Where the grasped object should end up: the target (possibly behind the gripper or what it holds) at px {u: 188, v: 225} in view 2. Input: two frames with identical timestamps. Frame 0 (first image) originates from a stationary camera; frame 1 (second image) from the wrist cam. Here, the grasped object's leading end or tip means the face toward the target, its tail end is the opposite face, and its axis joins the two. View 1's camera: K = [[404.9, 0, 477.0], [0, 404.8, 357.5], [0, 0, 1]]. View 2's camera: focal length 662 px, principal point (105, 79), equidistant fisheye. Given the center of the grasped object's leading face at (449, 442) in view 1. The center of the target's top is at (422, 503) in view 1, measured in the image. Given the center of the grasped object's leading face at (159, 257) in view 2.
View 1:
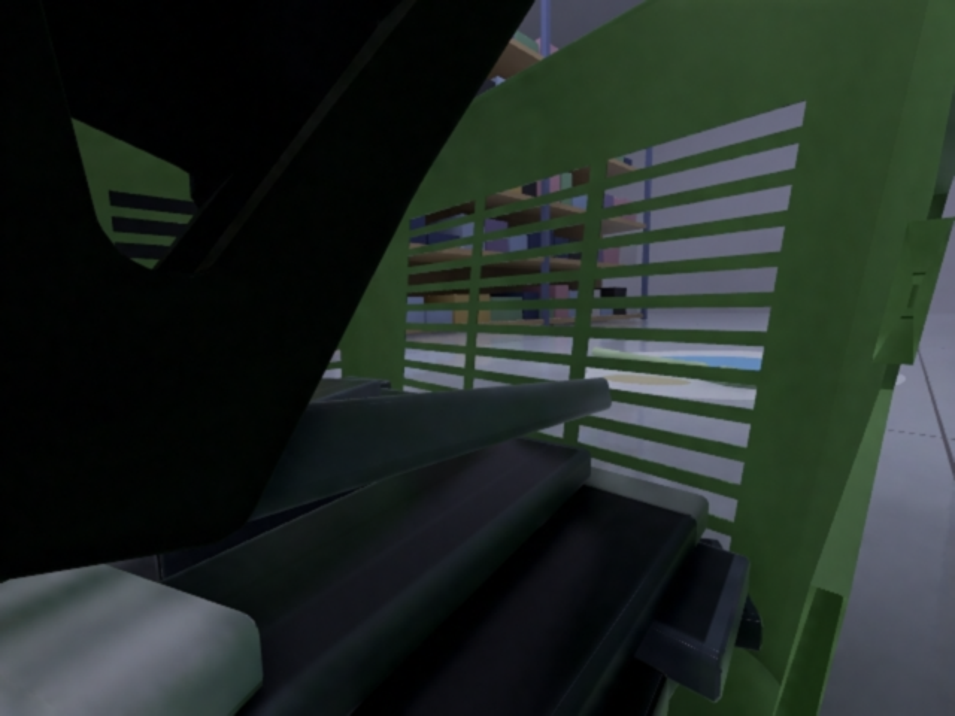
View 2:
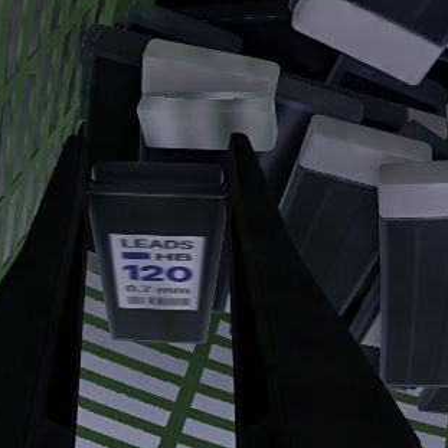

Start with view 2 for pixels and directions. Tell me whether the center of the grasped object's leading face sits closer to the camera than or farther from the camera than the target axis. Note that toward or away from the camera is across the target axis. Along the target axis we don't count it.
Farther
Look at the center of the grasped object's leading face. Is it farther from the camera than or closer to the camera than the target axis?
Farther
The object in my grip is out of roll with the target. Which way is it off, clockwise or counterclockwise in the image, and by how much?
Counterclockwise, by 2.1°.
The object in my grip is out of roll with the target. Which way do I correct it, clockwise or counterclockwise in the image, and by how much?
Clockwise, by 2.1°.
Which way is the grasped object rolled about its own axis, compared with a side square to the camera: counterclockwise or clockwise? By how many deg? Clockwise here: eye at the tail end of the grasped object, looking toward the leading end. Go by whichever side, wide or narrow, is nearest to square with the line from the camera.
Counterclockwise, 1.8°
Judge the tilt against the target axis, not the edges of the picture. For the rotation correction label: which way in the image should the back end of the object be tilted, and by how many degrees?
Left, 14.2°
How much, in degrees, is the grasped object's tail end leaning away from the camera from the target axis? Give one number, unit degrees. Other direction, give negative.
5.3
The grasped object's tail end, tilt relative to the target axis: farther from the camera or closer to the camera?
Farther
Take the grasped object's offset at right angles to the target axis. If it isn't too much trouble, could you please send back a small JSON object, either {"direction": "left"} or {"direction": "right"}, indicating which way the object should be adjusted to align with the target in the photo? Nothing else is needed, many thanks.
{"direction": "right"}
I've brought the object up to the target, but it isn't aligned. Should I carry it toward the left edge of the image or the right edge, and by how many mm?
The right edge, 5.0 mm
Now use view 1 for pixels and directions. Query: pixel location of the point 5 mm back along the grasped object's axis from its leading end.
(445, 413)
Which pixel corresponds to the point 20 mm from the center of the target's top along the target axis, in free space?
(418, 396)
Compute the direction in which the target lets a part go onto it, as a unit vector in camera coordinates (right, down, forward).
[0.02, 0.99, 0.13]
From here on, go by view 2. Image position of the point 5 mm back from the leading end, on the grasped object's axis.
(158, 273)
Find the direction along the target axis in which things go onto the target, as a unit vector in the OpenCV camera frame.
[0.33, -0.60, 0.73]
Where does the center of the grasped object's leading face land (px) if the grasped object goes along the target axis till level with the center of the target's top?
(170, 225)
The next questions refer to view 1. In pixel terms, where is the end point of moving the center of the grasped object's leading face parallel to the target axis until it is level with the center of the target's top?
(451, 506)
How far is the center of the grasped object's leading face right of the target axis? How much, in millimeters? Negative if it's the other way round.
5.1
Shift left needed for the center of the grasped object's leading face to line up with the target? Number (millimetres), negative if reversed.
5.1
